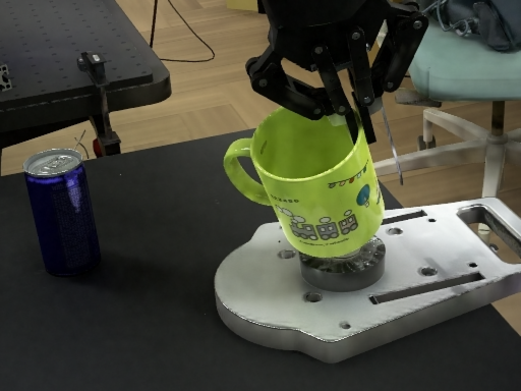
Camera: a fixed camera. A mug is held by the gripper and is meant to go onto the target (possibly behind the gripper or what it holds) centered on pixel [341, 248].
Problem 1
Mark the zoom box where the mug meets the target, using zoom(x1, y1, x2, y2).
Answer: zoom(170, 60, 460, 350)
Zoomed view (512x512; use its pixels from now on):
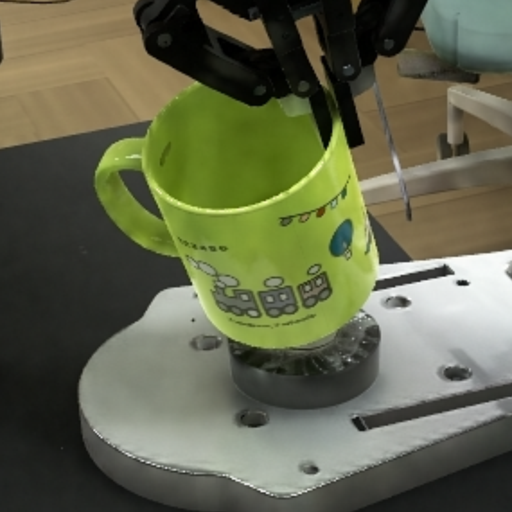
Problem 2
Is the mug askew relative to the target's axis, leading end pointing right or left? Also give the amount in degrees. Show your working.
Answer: Leading end at (288, 276)
50 mm back along its center line: (263, 206)
If it were straight, that would be at (284, 179)
The difference has a component of 21.4 px left
At about 2.26 px/mm, that's 21.4 / 2.26 = 9.5 mm
Its top leans asin(9.5 / 50) = 11° that way, so its leading end points right
Answer: right, 11°
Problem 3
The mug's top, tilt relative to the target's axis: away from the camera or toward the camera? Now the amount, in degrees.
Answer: toward, 21°
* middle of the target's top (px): (303, 333)
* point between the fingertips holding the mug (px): (340, 139)
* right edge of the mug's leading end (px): (378, 261)
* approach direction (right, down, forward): [0.08, 0.88, 0.47]
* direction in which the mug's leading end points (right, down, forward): [0.28, 0.63, 0.72]
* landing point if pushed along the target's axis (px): (291, 331)
